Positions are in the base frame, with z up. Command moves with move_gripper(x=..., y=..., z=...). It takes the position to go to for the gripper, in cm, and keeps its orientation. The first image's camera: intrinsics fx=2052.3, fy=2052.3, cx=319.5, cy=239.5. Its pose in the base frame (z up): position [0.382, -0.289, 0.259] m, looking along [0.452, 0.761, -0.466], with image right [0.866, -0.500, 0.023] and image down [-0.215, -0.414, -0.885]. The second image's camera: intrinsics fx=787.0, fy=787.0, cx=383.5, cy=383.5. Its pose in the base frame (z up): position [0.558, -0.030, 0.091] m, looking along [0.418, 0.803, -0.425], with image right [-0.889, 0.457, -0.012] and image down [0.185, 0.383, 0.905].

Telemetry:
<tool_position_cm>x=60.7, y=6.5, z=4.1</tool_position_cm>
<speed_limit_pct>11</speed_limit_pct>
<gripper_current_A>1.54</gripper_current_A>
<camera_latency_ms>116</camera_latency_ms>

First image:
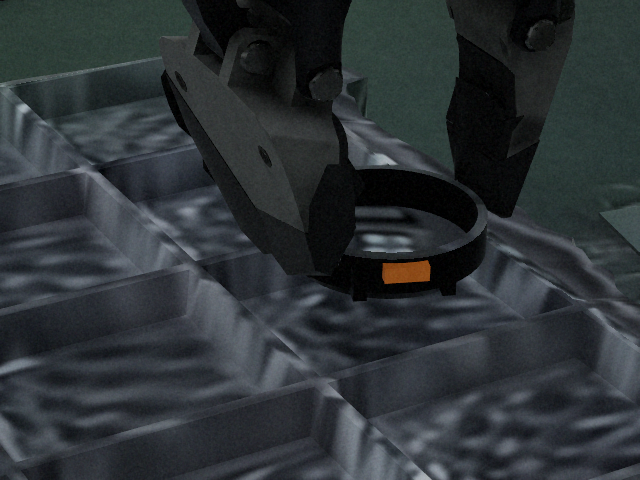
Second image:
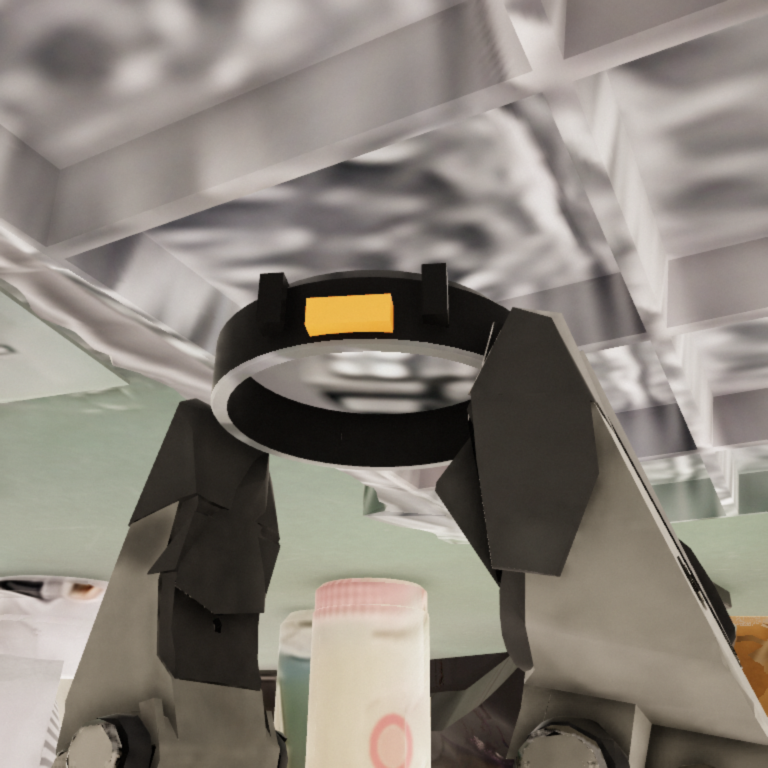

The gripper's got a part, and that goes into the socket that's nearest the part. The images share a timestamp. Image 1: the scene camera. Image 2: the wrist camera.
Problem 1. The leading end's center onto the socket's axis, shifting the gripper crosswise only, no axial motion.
move_gripper(x=60.4, y=5.9, z=4.1)
